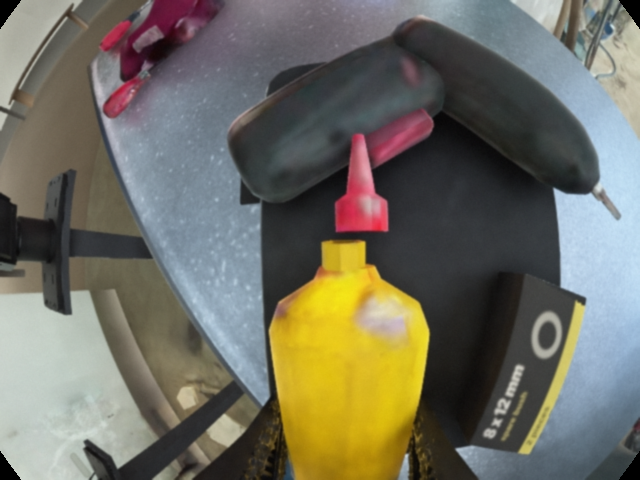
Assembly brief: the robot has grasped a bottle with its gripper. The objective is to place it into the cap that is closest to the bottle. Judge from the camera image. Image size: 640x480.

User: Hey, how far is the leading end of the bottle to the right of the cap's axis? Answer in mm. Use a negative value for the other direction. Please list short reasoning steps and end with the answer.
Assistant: Leading end at x=343, y=241, cap at x=361, y=230
Gap along the axis ≈ 4.0 mm
Pushed straight in, it lands at x=343, y=230
Its miss has a component of 18.6 px to the left
Scale that way ≈ 2.74 px/mm
Offset = 18.6 / 2.74 = 6.8 mm
So: -6.8
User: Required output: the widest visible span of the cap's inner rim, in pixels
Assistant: 44 px
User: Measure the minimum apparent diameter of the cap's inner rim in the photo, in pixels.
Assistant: 1 px
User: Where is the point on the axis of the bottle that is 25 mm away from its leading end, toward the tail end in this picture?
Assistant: x=344, y=309
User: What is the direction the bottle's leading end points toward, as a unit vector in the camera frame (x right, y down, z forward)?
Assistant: [-0.03, -1.00, -0.08]
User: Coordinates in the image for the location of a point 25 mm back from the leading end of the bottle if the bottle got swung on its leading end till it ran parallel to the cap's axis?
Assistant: x=342, y=310
